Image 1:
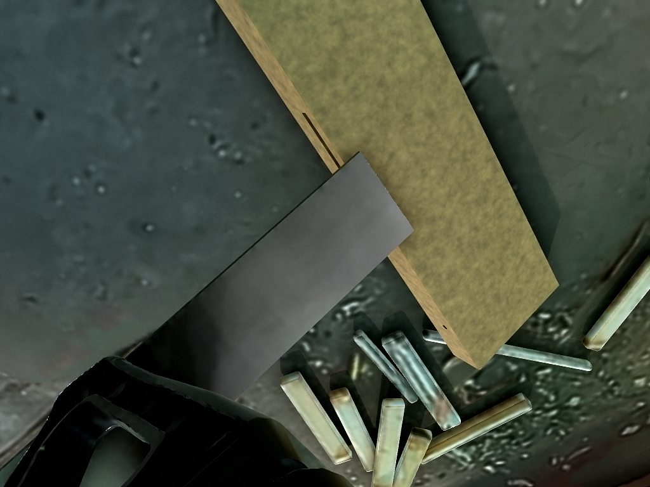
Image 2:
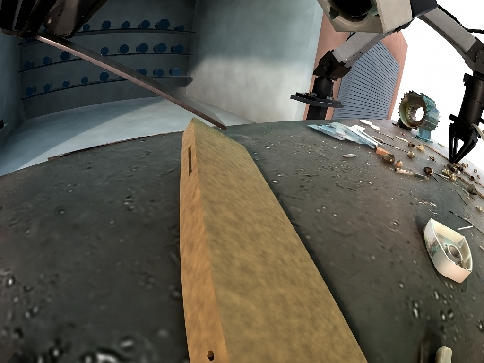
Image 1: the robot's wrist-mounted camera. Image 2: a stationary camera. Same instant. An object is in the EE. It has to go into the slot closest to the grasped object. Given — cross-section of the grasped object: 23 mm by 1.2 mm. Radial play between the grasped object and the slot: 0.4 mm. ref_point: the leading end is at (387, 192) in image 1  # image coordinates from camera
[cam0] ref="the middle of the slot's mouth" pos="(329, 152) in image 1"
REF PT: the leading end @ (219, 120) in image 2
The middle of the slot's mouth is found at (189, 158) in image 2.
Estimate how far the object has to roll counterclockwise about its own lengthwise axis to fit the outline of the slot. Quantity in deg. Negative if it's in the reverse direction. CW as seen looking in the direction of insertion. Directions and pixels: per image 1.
-4.4

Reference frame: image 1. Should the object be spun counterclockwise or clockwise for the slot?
Clockwise

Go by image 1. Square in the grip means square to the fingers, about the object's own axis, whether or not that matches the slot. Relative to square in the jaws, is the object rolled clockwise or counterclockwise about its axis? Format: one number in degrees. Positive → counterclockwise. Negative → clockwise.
+5.4

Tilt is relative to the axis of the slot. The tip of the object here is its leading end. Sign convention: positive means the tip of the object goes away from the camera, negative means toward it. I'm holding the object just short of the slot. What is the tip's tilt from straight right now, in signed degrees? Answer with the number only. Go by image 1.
-1.5

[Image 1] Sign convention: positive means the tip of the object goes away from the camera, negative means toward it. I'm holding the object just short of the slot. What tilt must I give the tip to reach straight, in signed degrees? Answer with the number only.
1.5

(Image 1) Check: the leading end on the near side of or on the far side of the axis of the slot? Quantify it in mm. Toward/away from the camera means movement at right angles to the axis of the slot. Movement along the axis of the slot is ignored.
14.2 mm to the near side

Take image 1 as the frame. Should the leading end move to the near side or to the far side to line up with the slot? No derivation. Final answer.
far side
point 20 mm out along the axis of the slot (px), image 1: (269, 205)
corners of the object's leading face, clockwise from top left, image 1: (358, 150), (360, 151), (414, 230), (411, 229)
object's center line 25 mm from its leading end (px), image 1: (304, 267)
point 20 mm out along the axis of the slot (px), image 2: (142, 134)
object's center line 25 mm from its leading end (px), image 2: (148, 82)
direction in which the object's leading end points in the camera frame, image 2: [0.79, 0.38, 0.48]
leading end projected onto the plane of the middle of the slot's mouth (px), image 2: (221, 121)
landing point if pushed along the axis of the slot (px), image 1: (390, 189)

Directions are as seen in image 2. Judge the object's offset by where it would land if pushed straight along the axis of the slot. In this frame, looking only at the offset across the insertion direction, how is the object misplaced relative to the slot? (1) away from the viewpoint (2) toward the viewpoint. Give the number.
2
